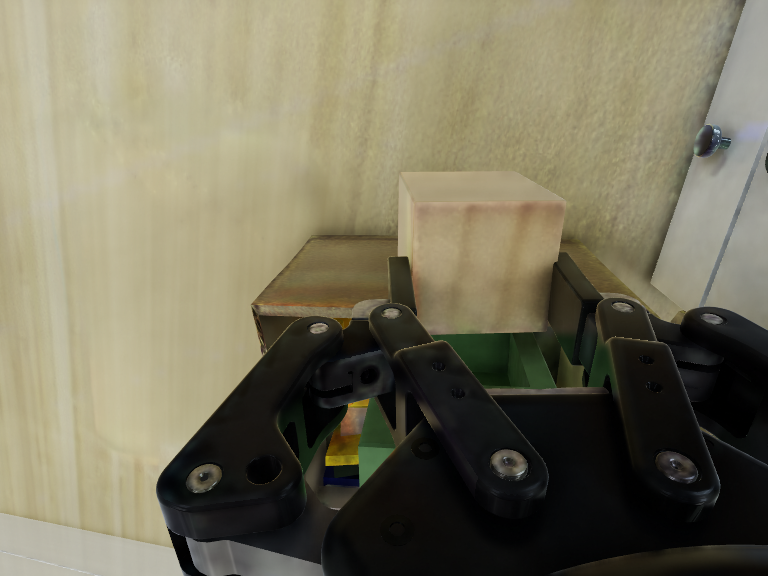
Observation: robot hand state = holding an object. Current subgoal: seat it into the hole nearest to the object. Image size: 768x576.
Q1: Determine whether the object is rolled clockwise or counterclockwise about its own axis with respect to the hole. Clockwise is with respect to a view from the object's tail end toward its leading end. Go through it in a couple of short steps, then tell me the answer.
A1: Across its leading end, its midline runs from (402, 303) to (523, 301)
Matched to the hole, that would run from (402, 299) to (525, 305)
So it's rolled about 9° counterclockwise
Answer: Counterclockwise
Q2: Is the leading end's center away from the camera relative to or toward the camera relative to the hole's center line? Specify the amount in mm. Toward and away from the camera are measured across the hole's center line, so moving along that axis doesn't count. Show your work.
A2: Leading end at (463, 302), hole at (461, 352)
Gap along the axis ≈ 27.7 mm
Pushed straight in, it lands at (460, 365)
Its miss has a component of 13.0 px toward the camera
Scale that way ≈ 1.11 px/mm
Offset = 13.0 / 1.11 = 11.7 mm
Answer: Toward, 11.7 mm
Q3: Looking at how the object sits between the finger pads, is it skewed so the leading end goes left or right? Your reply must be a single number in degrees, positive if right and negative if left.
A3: -2
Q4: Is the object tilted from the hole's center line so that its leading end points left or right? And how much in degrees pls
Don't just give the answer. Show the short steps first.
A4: Leading end at (463, 302)
30 mm back along its center line: (469, 228)
If it were straight, that would be at (466, 227)
The difference has a component of 2.4 px right
At about 2.75 px/mm, that's 2.4 / 2.75 = 0.9 mm
Its tail end leans asin(0.9 / 30) = 2° that way, so its leading end points left
Answer: Left, 2°
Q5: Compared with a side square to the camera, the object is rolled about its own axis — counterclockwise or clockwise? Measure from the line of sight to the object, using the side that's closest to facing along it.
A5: Counterclockwise
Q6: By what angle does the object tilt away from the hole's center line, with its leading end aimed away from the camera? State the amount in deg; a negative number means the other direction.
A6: 3
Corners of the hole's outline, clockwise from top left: (408, 326), (510, 329), (530, 387), (400, 381)
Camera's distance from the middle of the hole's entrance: 21.5 cm
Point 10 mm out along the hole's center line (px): (462, 331)
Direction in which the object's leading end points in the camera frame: [0.00, 0.92, 0.40]
